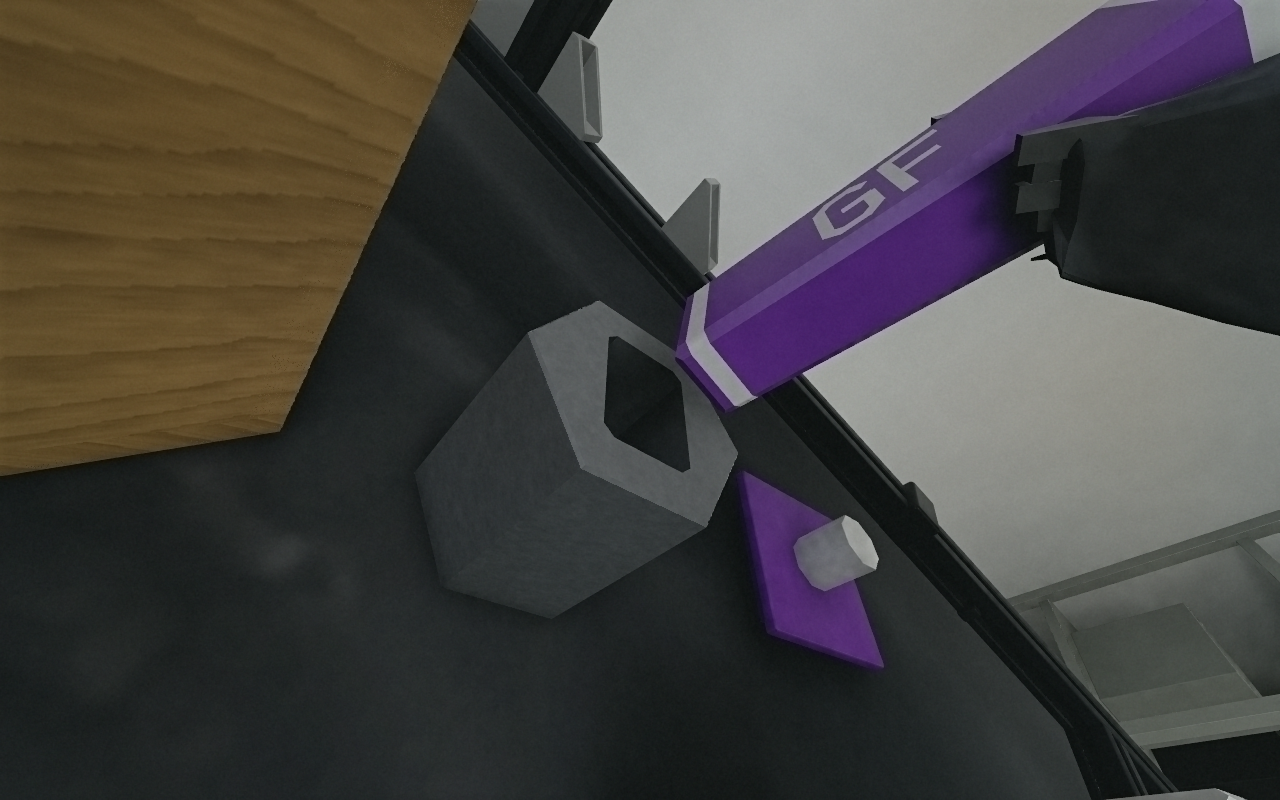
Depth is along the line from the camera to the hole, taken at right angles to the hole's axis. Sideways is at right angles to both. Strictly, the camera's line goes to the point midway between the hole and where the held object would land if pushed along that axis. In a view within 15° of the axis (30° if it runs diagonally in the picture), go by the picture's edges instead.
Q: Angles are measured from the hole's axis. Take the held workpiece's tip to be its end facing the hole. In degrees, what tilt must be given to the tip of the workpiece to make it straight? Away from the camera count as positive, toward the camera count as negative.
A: +3.5°

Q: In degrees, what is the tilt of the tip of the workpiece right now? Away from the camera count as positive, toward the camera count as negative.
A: -3.5°

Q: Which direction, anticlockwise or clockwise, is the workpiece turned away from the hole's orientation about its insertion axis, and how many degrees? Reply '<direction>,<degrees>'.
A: clockwise,13.4

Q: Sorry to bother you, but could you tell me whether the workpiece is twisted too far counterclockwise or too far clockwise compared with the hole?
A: Clockwise

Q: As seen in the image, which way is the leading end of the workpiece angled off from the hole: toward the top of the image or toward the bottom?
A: top

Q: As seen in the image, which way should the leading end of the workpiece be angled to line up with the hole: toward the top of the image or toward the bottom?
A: bottom

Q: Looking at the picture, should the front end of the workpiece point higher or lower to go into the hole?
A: lower
